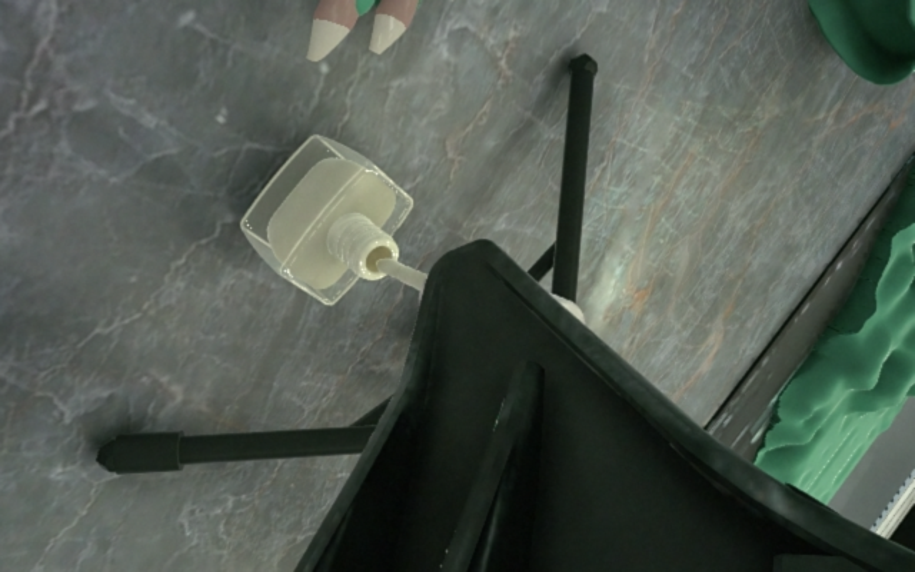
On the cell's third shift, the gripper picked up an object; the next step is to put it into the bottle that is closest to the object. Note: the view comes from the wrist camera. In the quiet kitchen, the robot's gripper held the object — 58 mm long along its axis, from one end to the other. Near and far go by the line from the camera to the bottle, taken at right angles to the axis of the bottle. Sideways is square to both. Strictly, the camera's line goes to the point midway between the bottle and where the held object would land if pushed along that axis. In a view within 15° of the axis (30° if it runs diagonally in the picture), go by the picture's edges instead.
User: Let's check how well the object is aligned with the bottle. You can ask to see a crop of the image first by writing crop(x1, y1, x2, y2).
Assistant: crop(330, 170, 480, 320)
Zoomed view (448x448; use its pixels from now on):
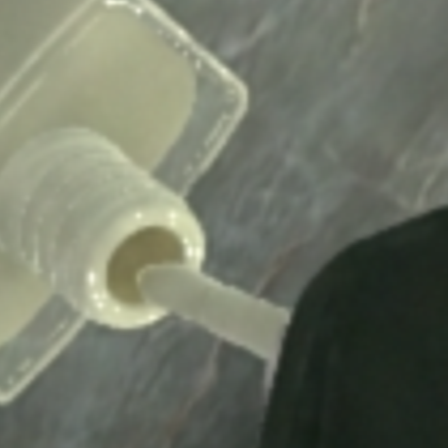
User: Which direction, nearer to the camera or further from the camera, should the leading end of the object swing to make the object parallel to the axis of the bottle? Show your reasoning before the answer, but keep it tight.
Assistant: Leading end at (149, 276)
10 mm back along its center line: (219, 308)
If it were straight, that would be at (219, 327)
The difference has a component of 9.6 px nearer to the camera
At about 10.03 px/mm, that's 9.6 / 10.03 = 1.0 mm
Its rear end leans asin(1.0 / 10) = 6° that way, so its leading end points further from the camera
Answer: Nearer
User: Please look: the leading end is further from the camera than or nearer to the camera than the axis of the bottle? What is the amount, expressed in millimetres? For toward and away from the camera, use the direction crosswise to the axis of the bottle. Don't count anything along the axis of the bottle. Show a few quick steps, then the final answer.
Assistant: Leading end at (149, 276), bottle at (145, 267)
Gap along the axis ≈ 1.2 mm
Pushed straight in, it lands at (141, 269)
Its miss has a component of 1.9 px nearer to the camera
Scale that way ≈ 9.92 px/mm
Offset = 1.9 / 9.92 = 0.2 mm
Answer: 0.2 mm nearer
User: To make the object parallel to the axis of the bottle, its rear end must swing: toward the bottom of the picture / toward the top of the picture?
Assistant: Down
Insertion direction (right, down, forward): [-0.59, -0.41, 0.70]
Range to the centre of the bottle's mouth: 17.1 cm
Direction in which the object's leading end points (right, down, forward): [-0.60, -0.27, 0.75]
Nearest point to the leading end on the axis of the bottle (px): (154, 273)
